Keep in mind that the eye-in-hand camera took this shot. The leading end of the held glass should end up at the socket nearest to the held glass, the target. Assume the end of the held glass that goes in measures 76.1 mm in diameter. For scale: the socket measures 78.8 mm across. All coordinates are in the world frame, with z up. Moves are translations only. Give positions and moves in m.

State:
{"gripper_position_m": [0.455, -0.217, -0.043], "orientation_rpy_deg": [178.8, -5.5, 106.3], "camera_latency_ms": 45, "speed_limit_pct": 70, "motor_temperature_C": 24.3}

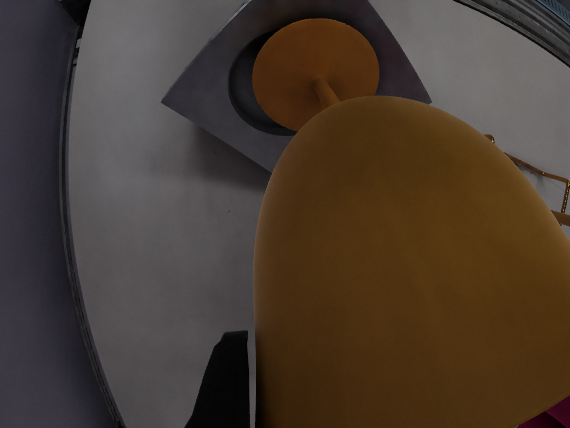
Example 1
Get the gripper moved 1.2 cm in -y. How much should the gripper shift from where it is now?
[0.000, -0.012, 0.000]
